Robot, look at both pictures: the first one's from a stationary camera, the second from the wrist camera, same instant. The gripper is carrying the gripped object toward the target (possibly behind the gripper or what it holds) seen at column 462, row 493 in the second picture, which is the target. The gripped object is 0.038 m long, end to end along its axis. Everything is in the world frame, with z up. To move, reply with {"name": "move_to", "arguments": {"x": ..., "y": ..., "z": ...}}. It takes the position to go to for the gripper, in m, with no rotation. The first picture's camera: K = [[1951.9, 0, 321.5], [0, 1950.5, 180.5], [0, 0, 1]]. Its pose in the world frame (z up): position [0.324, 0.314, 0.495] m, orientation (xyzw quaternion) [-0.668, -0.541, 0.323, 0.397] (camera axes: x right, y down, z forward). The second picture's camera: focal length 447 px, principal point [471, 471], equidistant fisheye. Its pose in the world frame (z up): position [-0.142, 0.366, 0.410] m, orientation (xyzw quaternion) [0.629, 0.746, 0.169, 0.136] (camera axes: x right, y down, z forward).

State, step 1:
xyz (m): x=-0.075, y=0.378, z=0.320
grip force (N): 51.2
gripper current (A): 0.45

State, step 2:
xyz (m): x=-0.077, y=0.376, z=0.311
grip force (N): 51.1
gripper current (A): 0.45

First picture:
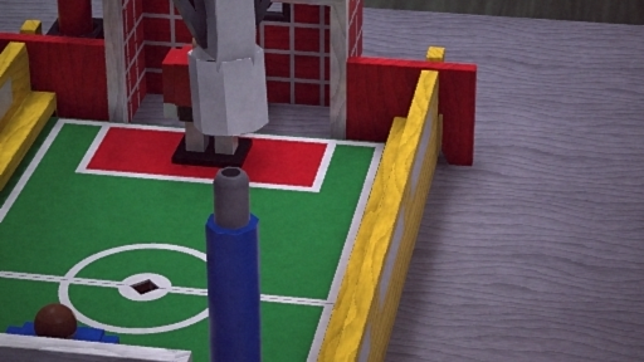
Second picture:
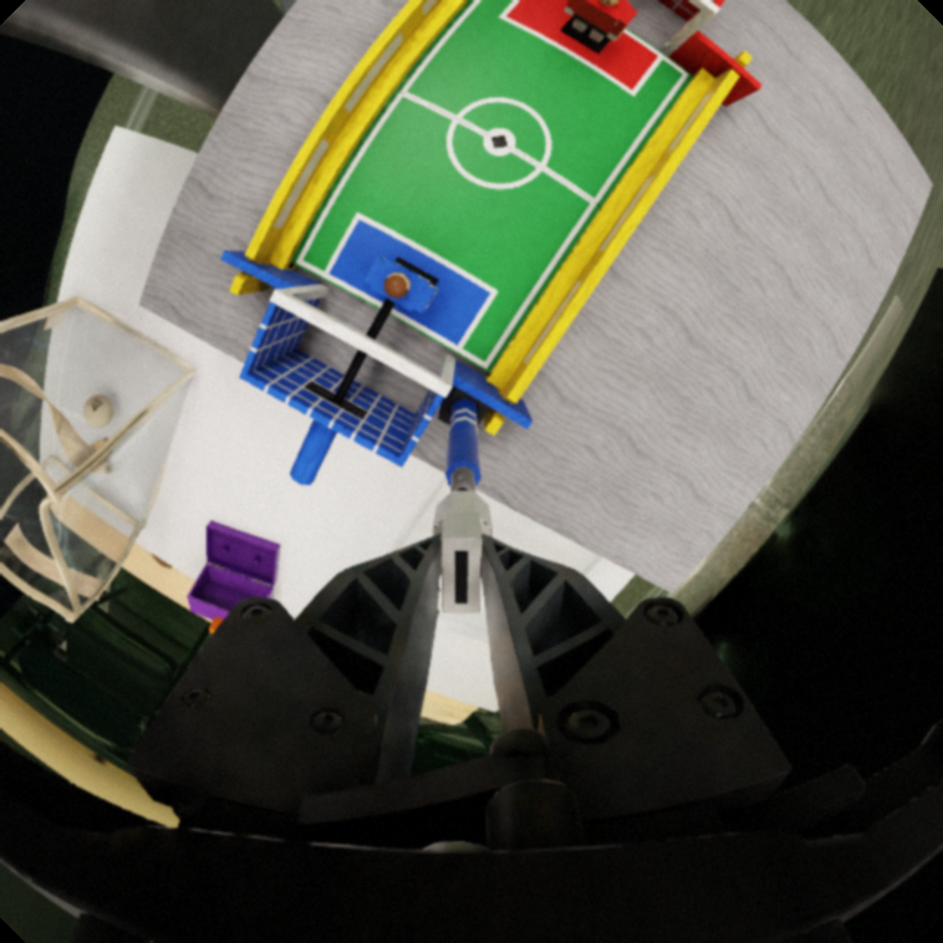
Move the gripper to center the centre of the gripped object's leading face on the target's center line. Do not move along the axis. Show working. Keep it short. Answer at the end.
Now at x=-0.077, y=0.376, z=0.311
Move by x=-0.001, y=0.000, z=0.000
x: -0.077 - 0.001 = -0.078
y: 0.376 + 0.000 = 0.376
z: 0.311 + 0.000 = 0.311
So: {"name": "move_to", "arguments": {"x": -0.078, "y": 0.376, "z": 0.311}}
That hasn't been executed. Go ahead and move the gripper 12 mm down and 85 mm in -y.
{"name": "move_to", "arguments": {"x": -0.077, "y": 0.291, "z": 0.299}}
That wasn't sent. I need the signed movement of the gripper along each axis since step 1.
x=-0.002, y=-0.002, z=-0.009
